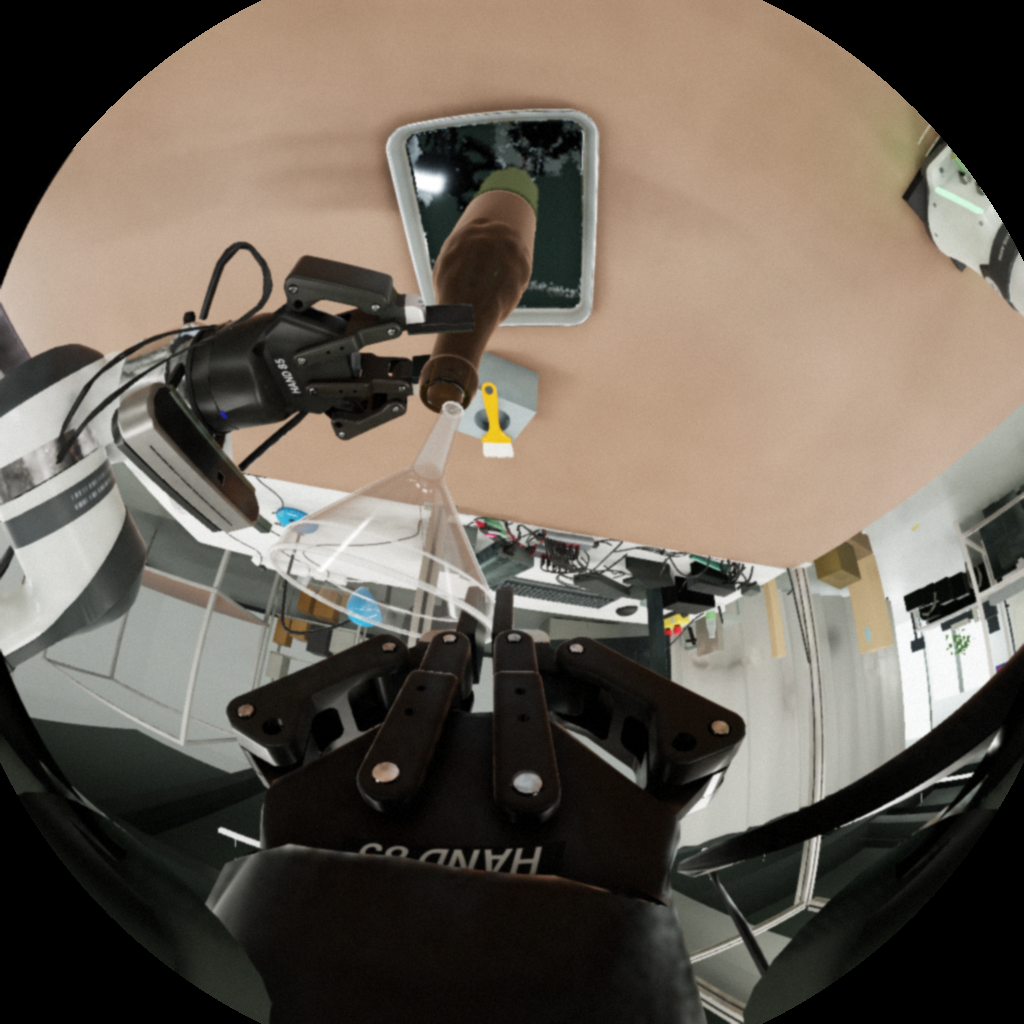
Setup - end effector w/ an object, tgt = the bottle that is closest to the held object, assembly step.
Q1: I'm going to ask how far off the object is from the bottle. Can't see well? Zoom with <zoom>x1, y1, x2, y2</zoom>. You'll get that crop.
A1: <zoom>380, 360, 510, 490</zoom>
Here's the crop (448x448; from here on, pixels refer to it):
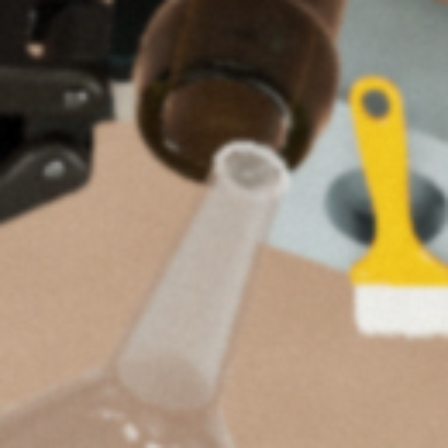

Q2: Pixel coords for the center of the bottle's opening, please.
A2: (222, 129)

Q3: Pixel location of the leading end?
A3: (253, 168)

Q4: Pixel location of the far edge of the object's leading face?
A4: (246, 193)

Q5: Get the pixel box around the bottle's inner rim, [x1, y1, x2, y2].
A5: [160, 81, 286, 173]

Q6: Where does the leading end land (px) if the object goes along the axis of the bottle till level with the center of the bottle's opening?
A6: (257, 150)

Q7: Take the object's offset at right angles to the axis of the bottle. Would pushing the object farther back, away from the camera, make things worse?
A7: Yes

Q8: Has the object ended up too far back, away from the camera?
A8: Yes

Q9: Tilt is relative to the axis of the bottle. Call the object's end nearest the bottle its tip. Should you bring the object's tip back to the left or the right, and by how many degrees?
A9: The left, 7.5°

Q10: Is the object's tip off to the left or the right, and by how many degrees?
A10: The right, 7.5°
